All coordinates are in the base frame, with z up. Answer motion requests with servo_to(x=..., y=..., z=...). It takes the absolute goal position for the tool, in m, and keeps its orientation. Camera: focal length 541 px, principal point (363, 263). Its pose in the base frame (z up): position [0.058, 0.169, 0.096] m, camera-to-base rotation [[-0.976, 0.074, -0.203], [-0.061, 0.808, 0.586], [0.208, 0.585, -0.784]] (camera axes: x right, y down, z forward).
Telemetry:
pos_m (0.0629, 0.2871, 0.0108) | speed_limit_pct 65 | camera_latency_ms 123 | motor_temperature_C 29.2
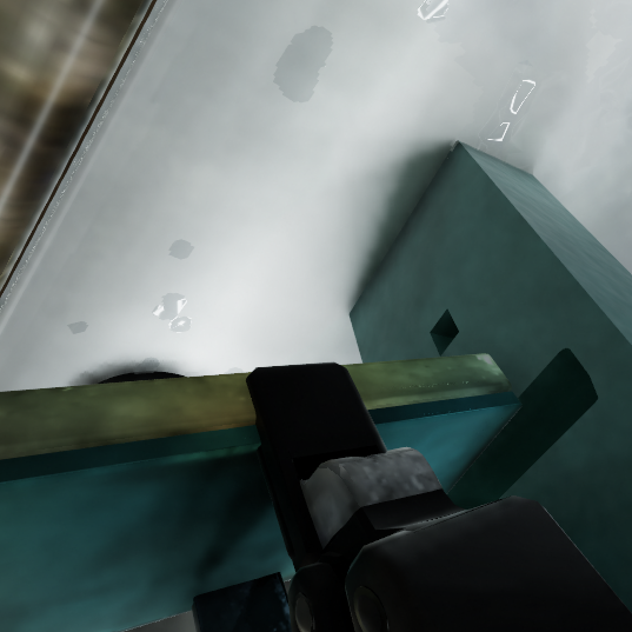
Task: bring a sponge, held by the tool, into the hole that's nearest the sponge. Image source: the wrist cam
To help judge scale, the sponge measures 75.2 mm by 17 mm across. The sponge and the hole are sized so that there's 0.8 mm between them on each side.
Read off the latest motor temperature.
29.2 C
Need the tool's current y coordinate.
0.2871
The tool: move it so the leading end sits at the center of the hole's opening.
servo_to(x=0.0452, y=0.2877, z=0.0126)
